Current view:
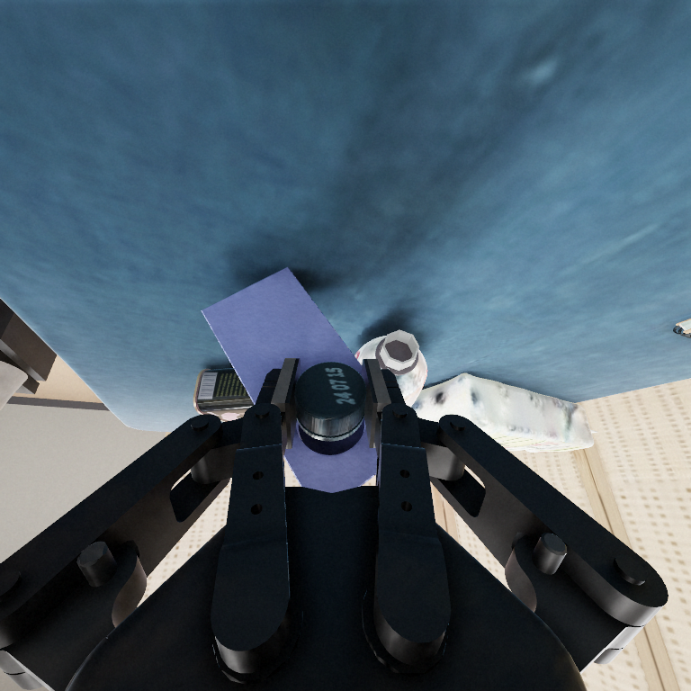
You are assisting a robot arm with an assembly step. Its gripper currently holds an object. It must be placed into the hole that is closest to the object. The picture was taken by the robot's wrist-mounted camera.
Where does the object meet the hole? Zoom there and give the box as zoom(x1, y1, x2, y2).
zoom(260, 340, 390, 470)
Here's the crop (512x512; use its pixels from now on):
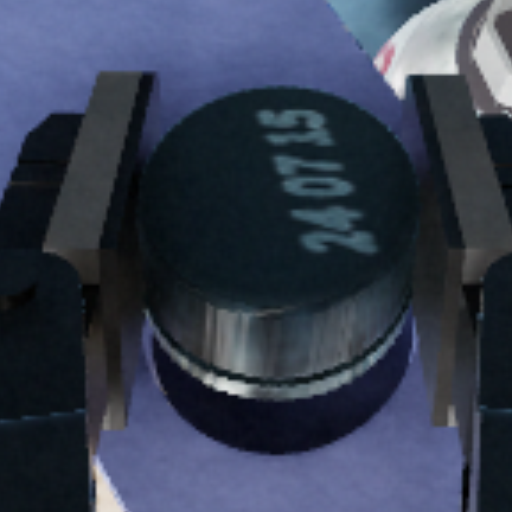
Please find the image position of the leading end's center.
(278, 276)
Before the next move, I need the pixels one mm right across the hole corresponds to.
8.2
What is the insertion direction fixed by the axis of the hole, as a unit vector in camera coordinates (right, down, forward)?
[-0.03, 0.42, 0.91]
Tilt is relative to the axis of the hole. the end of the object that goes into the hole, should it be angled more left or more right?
right
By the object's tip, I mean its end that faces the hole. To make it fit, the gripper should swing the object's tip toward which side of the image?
Right
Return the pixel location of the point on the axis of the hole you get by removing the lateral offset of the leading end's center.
(279, 290)
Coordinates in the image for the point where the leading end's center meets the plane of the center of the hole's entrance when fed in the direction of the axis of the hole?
(280, 295)
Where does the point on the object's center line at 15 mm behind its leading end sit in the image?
(282, 198)
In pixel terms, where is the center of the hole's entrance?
(281, 308)
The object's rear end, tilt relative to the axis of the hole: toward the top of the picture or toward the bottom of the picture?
up
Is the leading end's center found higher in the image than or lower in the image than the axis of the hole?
higher
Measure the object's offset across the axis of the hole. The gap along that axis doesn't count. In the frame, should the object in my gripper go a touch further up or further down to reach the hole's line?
down
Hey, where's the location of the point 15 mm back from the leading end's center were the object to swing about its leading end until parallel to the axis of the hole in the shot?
(275, 244)
